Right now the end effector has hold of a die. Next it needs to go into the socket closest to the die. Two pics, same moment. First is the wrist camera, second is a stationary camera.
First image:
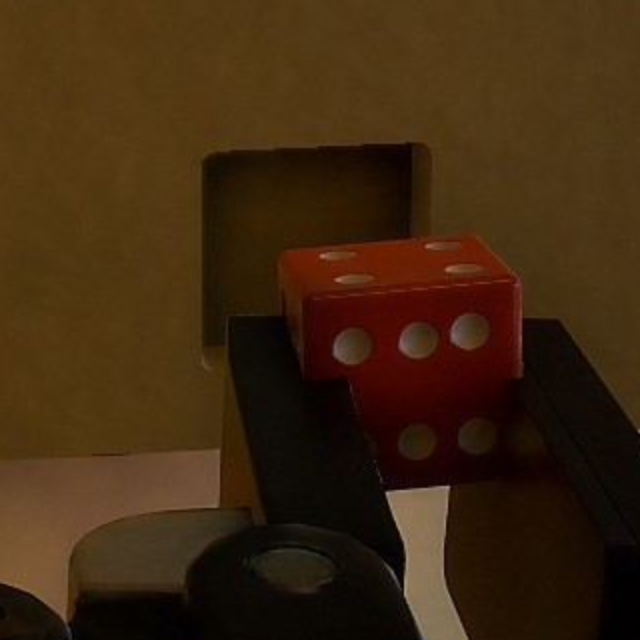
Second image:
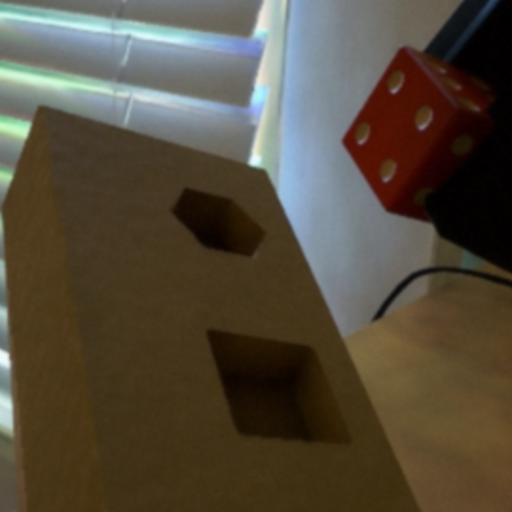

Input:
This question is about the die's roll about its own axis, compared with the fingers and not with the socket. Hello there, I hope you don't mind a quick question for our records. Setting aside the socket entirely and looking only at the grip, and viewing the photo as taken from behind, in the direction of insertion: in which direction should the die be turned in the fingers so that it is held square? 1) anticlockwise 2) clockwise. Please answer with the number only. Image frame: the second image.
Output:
2

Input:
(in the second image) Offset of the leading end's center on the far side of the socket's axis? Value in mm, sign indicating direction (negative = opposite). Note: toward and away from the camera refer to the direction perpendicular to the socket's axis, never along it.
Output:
-2.9

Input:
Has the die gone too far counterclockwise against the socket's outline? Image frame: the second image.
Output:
Yes

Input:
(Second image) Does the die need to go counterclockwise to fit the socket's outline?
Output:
No

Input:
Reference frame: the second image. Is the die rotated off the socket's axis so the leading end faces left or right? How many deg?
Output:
right, 1 degree

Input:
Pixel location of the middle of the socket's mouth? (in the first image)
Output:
(315, 257)

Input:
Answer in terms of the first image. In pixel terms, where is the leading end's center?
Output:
(379, 335)

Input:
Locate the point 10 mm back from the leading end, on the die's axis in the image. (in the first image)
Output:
(408, 370)

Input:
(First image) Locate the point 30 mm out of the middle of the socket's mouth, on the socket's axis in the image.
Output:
(378, 342)

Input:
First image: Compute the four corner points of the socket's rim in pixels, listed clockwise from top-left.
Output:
(196, 152), (431, 141), (432, 360), (202, 371)

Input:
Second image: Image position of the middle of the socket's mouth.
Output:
(279, 386)

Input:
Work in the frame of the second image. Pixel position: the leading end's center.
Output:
(405, 189)

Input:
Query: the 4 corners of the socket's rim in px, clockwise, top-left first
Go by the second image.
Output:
(204, 328), (313, 344), (354, 445), (237, 437)

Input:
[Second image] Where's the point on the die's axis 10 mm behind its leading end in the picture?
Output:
(450, 122)

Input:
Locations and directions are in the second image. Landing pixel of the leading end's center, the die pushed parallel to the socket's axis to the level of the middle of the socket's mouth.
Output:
(266, 392)

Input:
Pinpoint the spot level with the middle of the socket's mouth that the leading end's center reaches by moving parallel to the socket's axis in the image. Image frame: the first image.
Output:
(299, 228)
